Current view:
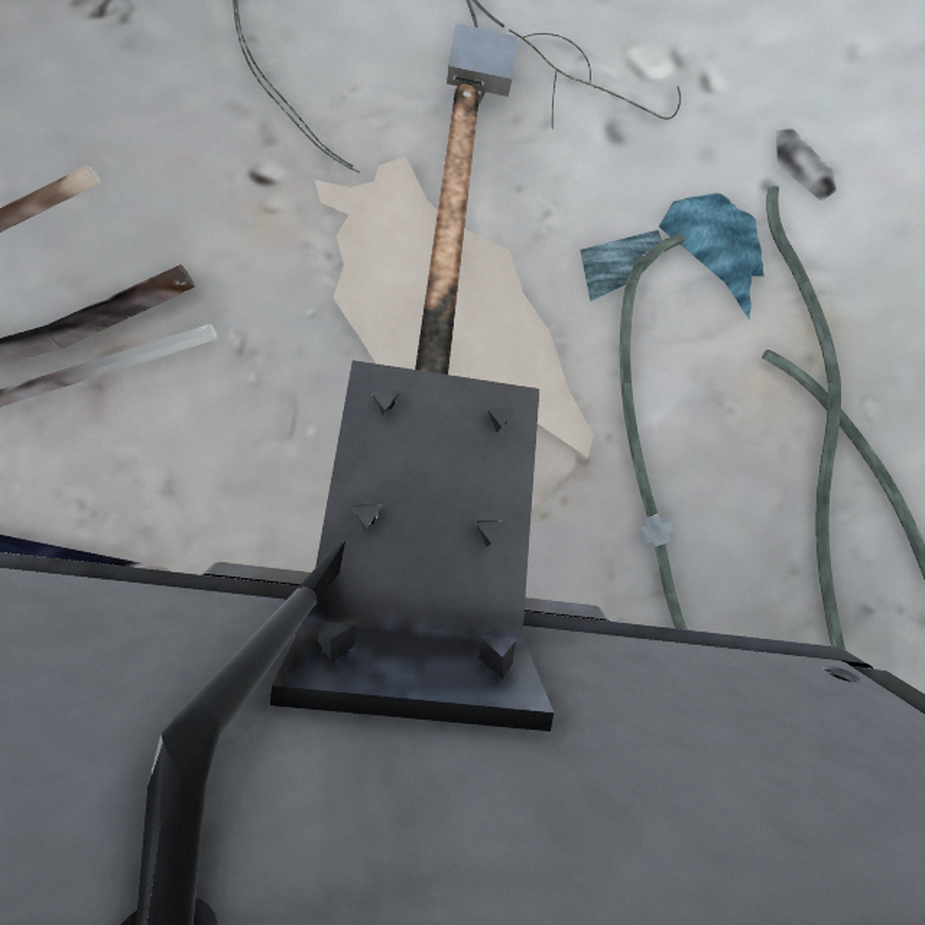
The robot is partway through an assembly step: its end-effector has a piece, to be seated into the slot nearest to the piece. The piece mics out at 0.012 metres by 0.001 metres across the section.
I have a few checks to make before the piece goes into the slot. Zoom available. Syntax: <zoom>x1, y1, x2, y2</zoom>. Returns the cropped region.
<zoom>390, 10, 540, 160</zoom>
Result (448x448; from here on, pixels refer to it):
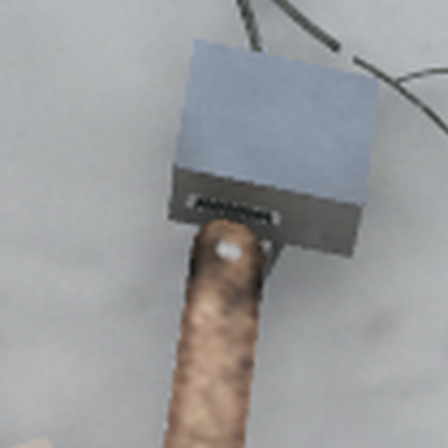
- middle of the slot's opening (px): [234, 210]
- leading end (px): [232, 226]
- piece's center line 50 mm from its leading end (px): [205, 430]
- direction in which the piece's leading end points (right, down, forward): [0.08, -0.90, 0.43]
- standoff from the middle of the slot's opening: 1.3 mm
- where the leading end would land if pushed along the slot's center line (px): [232, 220]

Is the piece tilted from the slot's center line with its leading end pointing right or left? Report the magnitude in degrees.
left, 1 degree

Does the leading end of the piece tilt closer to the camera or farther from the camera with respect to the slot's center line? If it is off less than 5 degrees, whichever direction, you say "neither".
farther

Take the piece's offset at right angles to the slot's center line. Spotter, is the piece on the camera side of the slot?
No

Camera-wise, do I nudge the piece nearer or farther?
nearer
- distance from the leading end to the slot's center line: 1.7 mm
